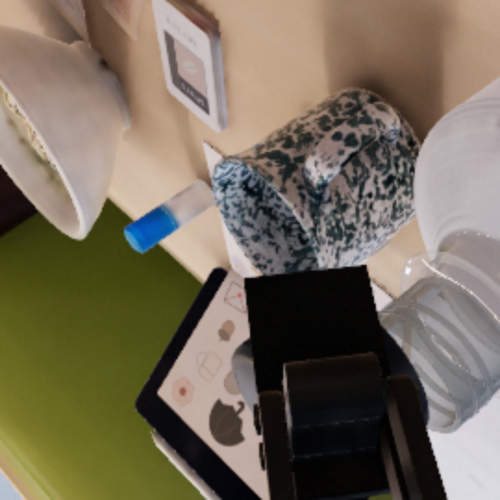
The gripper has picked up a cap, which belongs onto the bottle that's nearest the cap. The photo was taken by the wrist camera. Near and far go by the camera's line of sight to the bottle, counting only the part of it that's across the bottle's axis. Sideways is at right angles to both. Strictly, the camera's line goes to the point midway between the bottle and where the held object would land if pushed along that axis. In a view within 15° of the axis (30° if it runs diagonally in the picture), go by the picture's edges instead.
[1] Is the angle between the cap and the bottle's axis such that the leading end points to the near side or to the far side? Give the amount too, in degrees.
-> 0°

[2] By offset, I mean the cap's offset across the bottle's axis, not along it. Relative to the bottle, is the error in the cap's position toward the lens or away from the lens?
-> Toward the lens

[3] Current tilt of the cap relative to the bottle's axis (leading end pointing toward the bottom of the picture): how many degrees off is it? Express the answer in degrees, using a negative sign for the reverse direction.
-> 0

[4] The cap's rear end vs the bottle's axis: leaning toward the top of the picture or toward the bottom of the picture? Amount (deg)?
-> 0°

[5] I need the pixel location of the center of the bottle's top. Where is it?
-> (406, 381)

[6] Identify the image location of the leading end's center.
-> (363, 361)

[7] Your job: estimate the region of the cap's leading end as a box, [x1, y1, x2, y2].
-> [302, 286, 431, 432]

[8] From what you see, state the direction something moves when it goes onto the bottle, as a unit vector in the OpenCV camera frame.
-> [0.71, -0.59, 0.37]

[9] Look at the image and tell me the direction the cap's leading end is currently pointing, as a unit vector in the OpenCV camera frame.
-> [0.72, -0.59, 0.37]

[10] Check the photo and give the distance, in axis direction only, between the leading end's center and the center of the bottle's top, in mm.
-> 5.1

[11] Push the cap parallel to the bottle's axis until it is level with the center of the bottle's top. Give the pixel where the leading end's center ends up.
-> (384, 344)
